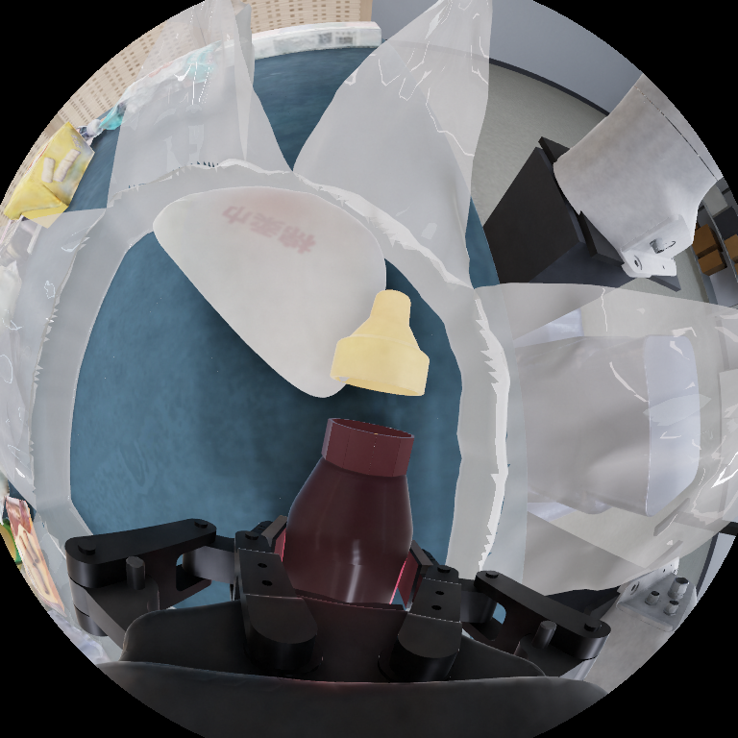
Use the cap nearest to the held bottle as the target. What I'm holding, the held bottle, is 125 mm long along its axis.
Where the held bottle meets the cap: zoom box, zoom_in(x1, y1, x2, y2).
zoom_in(170, 330, 550, 710)
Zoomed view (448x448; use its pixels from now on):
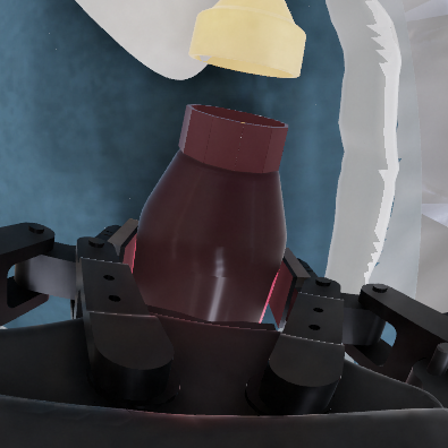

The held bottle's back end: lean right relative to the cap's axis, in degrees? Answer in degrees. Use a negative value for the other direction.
-1

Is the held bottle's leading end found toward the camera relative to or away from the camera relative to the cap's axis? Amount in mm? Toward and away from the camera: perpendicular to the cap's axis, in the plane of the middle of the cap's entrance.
Hard to tell from this view: somewhere between 19.0 mm toward and 1.0 mm toward. I'd look again from closer, or from another side.

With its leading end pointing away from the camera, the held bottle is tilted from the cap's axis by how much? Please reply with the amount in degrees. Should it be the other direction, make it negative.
-3

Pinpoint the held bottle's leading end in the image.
[238, 115]

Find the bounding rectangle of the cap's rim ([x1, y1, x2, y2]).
[194, 55, 293, 77]

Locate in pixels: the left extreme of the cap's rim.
[194, 57]

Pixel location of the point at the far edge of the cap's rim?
[242, 71]

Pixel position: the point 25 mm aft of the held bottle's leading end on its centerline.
[224, 180]

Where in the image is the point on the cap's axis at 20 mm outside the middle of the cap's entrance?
[233, 118]

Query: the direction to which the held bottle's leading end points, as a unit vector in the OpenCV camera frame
[0.21, -0.97, 0.10]

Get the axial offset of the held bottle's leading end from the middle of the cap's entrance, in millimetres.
18.0 mm

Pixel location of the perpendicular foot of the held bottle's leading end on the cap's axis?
[234, 113]

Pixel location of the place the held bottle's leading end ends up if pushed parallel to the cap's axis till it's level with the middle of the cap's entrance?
[248, 66]
